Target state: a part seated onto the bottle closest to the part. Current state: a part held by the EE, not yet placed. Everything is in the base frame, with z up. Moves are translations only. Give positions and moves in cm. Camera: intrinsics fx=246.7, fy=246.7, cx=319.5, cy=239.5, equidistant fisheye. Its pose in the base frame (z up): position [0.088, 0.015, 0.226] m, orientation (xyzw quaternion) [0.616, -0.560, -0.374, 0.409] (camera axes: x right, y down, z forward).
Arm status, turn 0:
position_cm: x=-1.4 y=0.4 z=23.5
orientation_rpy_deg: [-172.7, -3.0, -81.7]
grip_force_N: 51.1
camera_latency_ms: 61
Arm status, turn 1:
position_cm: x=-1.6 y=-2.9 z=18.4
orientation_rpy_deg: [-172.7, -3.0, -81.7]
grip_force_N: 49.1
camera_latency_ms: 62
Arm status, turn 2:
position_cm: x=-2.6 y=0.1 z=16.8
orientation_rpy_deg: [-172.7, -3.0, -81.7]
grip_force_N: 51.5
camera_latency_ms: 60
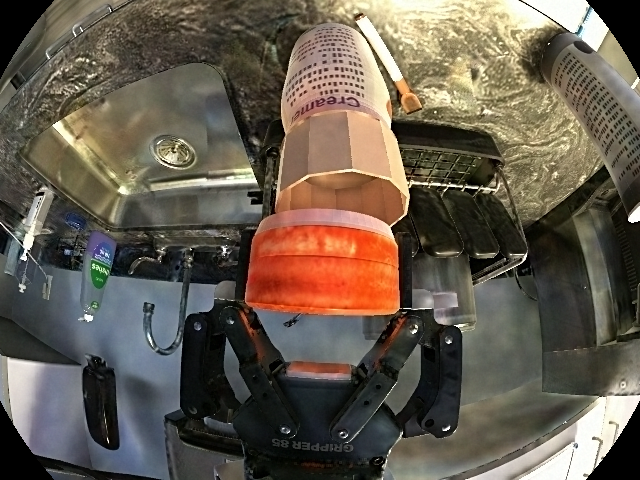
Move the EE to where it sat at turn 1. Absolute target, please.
x=-1.6 y=-2.9 z=18.4
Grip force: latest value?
51.5 N
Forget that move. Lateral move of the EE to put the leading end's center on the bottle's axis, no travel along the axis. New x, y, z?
x=-1.6 y=-0.6 z=16.8
